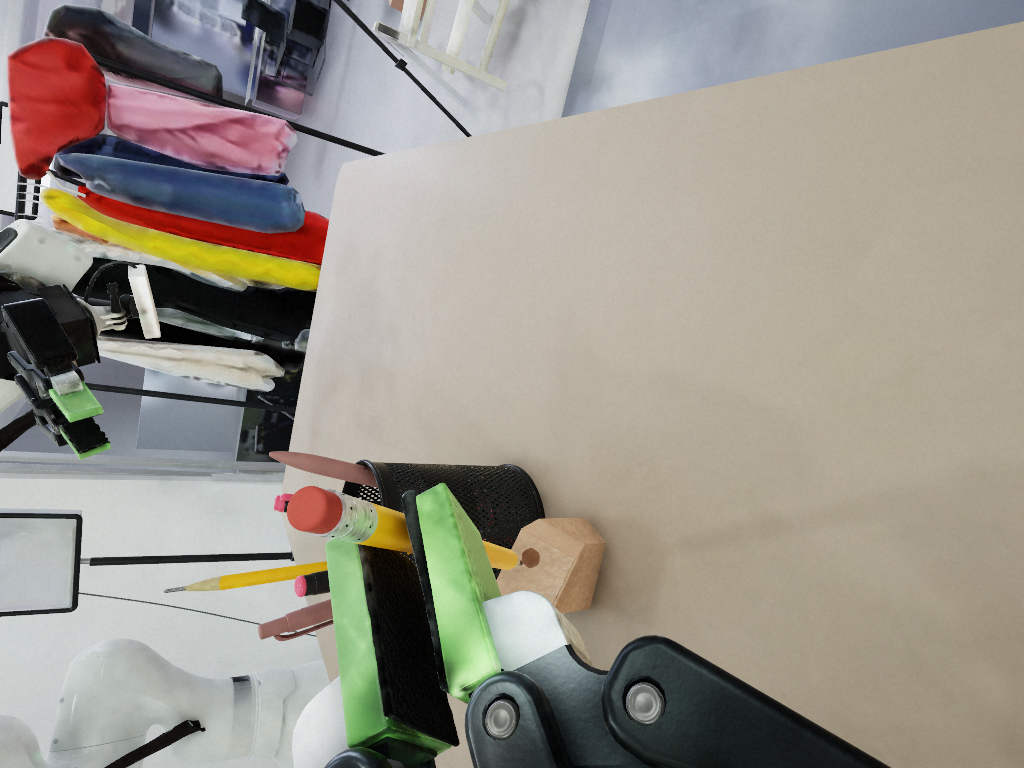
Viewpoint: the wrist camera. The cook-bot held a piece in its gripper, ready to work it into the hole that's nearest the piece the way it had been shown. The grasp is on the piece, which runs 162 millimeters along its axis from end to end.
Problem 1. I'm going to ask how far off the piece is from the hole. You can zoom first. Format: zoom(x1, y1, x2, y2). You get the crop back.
zoom(470, 520, 570, 620)
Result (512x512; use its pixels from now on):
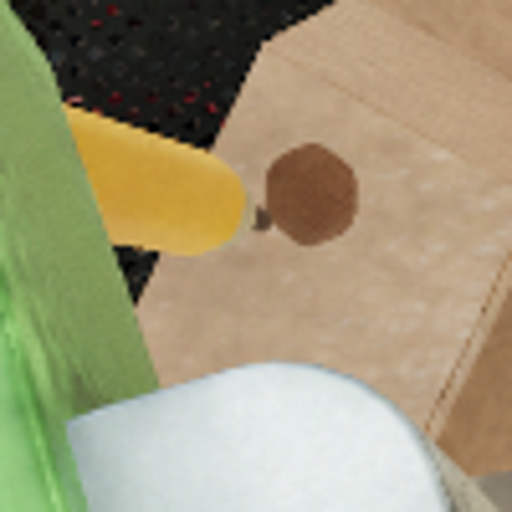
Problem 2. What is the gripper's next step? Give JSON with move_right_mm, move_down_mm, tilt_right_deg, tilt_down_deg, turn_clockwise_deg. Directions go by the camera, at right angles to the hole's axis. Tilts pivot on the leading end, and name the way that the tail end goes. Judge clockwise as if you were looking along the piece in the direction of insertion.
{"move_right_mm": 3.3, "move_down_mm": -1.7, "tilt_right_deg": 0, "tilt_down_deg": 12, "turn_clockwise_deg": 0}
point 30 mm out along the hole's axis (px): (232,264)
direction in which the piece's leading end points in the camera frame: [0.21, 0.35, 0.91]
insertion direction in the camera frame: [0.22, 0.14, 0.96]
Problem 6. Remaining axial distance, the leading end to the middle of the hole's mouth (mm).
Unclear from nearly end-on: roughly 0 to 20 mm. A side view would settle it.
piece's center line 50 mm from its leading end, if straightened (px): (104,357)
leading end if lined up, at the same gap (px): (304,200)
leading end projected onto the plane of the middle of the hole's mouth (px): (271,214)
